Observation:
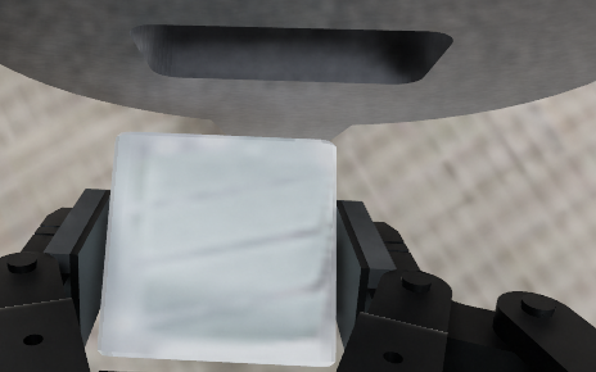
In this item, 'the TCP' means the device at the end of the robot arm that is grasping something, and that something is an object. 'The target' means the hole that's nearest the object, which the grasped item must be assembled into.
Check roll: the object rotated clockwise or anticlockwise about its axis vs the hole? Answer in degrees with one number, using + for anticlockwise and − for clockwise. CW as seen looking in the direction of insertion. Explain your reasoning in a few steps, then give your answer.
Across its leading end, its midline runs from (121, 142) to (330, 151)
Matched to the hole, that would run from (123, 144) to (331, 149)
So it's rolled about 4° clockwise
Answer: -4
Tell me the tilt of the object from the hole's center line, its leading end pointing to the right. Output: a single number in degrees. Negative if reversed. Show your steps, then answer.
Leading end at (225, 146)
30 mm back along its center line: (220, 269)
If it were straight, that would be at (219, 269)
The difference has a component of 1.3 px to the right
At about 4.17 px/mm, that's 1.3 / 4.17 = 0.3 mm
Its rear end leans asin(0.3 / 30) = 1° that way, so its leading end points to the left
Answer: -1
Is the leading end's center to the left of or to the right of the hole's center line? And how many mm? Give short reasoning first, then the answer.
Leading end at (225, 146), hole at (286, 57)
Gap along the axis ≈ 11.9 mm
Pushed straight in, it lands at (228, 100)
Its miss has a component of 54.8 px to the left
Scale that way ≈ 4.47 px/mm
Offset = 54.8 / 4.47 = 12.3 mm
Answer: Left, 12.3 mm
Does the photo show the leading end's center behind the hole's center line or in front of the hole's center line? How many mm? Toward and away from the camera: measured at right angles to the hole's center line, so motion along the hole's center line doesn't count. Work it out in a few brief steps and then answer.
Leading end at (225, 146), hole at (286, 57)
Gap along the axis ≈ 11.9 mm
Pushed straight in, it lands at (228, 100)
Its miss has a component of 44.5 px away from the viewer
Scale that way ≈ 1.22 px/mm
Offset = 44.5 / 1.22 = 36.5 mm
Answer: Behind, 36.5 mm
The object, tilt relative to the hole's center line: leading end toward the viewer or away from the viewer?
Away
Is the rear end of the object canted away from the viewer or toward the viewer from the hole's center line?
Toward
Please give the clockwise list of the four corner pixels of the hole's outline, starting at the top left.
(122, 23), (461, 32), (417, 85), (155, 76)
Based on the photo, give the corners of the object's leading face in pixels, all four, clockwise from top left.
(112, 128), (340, 138), (322, 162), (130, 154)
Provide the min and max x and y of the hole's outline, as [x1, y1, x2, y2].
[122, 23, 461, 85]
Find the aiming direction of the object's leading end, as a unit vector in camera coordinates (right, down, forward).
[0.05, -0.97, 0.23]
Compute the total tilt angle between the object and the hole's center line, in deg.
3 degrees
